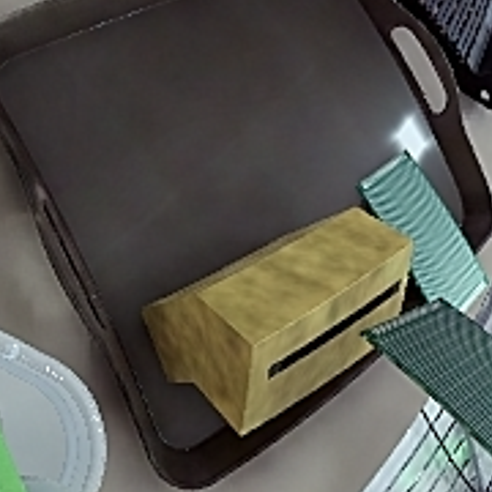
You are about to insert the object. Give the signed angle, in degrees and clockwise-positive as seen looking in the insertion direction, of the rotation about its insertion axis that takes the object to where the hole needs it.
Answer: -15.2°
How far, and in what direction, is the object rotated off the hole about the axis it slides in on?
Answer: 15.2 degrees clockwise
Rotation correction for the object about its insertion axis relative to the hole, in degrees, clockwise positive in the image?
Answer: -15.2
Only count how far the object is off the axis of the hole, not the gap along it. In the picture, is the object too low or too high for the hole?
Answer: It's too high in the picture.
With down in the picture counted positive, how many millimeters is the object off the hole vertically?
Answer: -22.2 mm
